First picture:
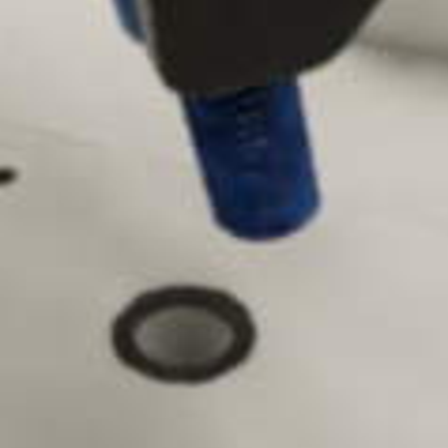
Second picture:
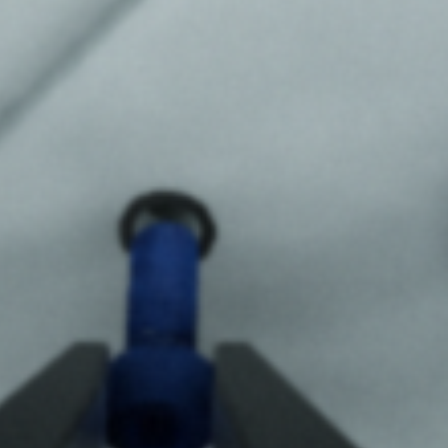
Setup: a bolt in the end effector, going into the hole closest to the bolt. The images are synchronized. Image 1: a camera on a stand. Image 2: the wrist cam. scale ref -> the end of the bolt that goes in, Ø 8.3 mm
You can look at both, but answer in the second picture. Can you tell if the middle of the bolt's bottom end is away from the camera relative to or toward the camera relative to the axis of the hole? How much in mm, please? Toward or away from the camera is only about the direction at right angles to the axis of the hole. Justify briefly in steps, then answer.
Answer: The second picture: leading end at (164, 244), hole at (167, 231)
The first picture: leading end at (266, 207), hole at (183, 332)
Let g be the gap along the axis, d the offset away from the second picture's camera, and s the offset to the right in the second picture
s ≈ -0.2 mm
In the second picture it looks 1.6 mm out along the axis: 0.55 g + 0.83 d = 1.6
In the first picture it looks 10.4 mm out along the axis: 0.71 g - 0.18 d - 0.68 s = 10.4
Solving: g = 12.8 mm, d = -6.6 mm
Answer: toward, 6.6 mm
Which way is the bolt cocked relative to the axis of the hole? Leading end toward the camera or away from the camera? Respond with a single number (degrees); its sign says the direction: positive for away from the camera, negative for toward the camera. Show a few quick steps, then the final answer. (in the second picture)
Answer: If it were straight, the bolt would be seen about 34° from end-on
It's seen about 49° from end-on
Its back end leans 49 - 34 = 15° away from the camera, so its leading end points toward the camera
Answer: -15
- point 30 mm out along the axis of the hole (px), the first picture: (191, 28)
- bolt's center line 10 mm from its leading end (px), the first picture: (243, 112)
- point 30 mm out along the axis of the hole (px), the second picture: (159, 373)
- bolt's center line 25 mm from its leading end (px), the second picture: (160, 409)
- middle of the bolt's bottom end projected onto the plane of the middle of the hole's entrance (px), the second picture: (167, 189)
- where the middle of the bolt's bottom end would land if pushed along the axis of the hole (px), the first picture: (255, 318)
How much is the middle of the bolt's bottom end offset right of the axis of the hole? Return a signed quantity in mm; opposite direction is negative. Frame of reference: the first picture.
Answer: 6.2
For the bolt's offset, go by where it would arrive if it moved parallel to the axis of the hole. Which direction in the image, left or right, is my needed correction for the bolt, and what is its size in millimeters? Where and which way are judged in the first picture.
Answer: Left, 6.2 mm
